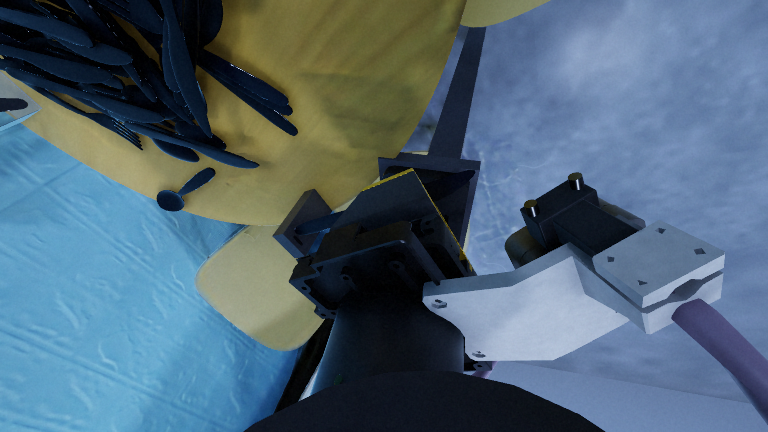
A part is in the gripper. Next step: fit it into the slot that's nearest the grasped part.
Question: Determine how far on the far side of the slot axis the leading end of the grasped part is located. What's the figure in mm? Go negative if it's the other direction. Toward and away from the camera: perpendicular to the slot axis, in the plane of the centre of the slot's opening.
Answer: 0
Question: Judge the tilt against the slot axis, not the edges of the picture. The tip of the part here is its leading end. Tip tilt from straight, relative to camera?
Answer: 2° toward the camera.
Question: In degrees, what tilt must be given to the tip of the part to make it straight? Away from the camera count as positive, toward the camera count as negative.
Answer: +2°
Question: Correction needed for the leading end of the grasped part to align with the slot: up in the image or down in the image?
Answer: down
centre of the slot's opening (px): (298, 240)
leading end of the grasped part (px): (296, 232)
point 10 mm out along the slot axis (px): (305, 239)
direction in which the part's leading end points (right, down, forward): [-0.84, 0.23, 0.50]
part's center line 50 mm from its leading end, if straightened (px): (338, 223)
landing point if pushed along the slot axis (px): (296, 232)
